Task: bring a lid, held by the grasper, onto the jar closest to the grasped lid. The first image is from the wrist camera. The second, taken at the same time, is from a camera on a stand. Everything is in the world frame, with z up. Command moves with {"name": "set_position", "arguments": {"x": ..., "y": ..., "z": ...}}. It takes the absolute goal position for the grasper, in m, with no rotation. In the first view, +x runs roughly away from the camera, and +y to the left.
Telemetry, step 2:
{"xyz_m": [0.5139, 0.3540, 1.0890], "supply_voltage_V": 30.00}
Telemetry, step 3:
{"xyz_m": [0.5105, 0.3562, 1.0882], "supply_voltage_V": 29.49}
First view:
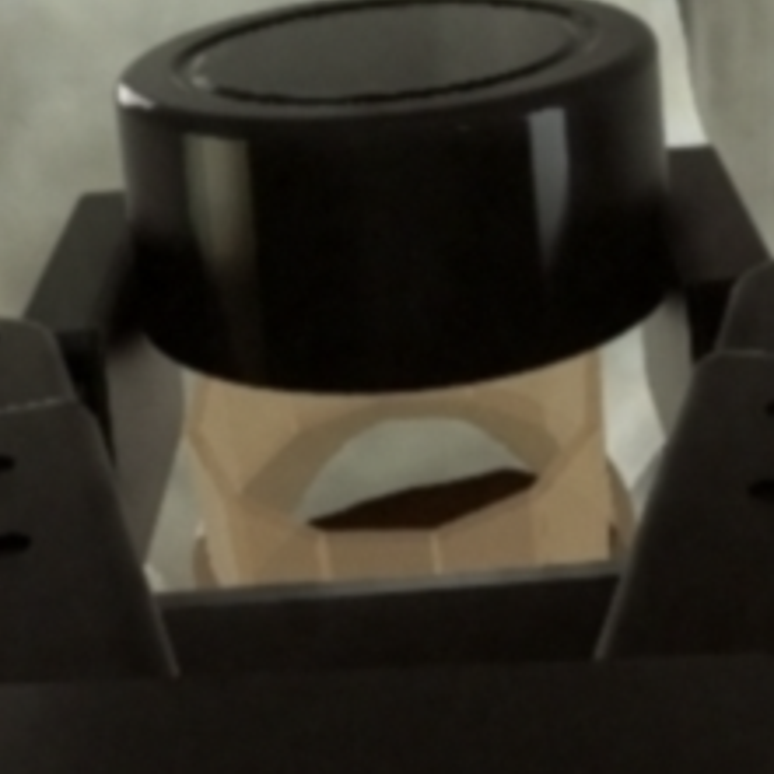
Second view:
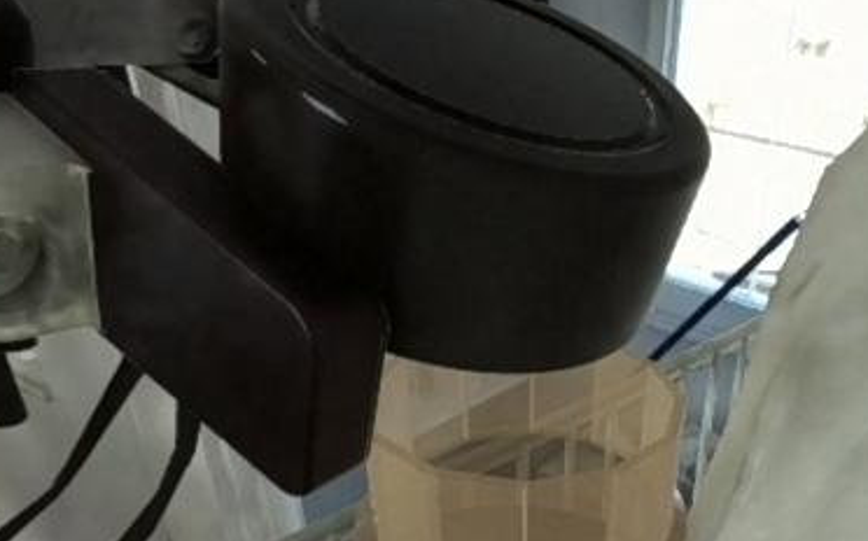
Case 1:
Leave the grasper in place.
{"name": "set_position", "arguments": {"x": 0.5105, "y": 0.3562, "z": 1.0882}}
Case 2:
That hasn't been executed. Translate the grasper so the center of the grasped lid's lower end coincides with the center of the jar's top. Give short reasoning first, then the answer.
Now at [0.5105, 0.3562, 1.0882]
Move by [0.0077, 0.0013, -0.0173]
x: 0.5105 + 0.0077 = 0.5182
y: 0.3562 + 0.0013 = 0.3575
z: 1.0882 - 0.0173 = 1.0709
Final answer: {"name": "set_position", "arguments": {"x": 0.5182, "y": 0.3575, "z": 1.0709}}
